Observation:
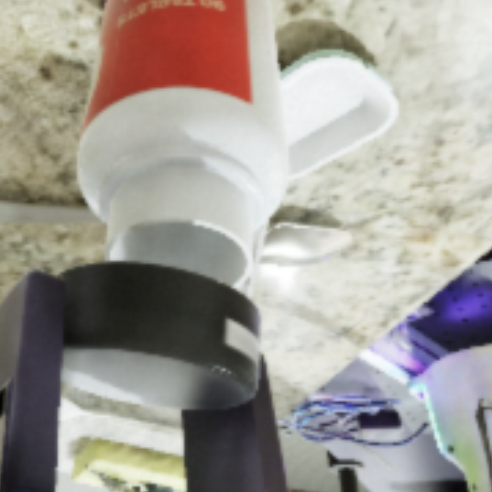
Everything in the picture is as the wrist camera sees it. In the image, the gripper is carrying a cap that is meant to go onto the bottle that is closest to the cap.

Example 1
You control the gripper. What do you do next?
Tilt the cap's back end 4° to the right and 9° nearer to the camera, pivoting on its leading end. Move the cap 4.5 mm to the right and 7.8 mm further from the camera. Then push it straight on.
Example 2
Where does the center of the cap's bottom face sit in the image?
(153, 305)
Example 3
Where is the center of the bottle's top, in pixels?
(177, 263)
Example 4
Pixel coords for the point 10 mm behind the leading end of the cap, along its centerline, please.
(145, 357)
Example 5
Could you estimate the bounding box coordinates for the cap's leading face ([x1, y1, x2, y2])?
[49, 259, 260, 340]
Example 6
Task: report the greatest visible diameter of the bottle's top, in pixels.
150 px
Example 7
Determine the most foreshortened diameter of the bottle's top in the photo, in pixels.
82 px
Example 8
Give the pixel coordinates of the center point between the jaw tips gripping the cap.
(128, 331)
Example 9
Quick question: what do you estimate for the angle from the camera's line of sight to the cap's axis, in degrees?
70°
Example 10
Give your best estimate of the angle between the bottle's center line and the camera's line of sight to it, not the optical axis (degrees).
57°
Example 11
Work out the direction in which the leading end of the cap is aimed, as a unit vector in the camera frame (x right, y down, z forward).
[0.16, -0.83, 0.53]
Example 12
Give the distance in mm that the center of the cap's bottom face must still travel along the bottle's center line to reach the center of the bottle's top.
14.9 mm
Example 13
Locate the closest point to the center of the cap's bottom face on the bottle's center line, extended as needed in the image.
(175, 326)
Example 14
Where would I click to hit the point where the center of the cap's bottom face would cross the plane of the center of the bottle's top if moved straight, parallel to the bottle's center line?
(157, 240)
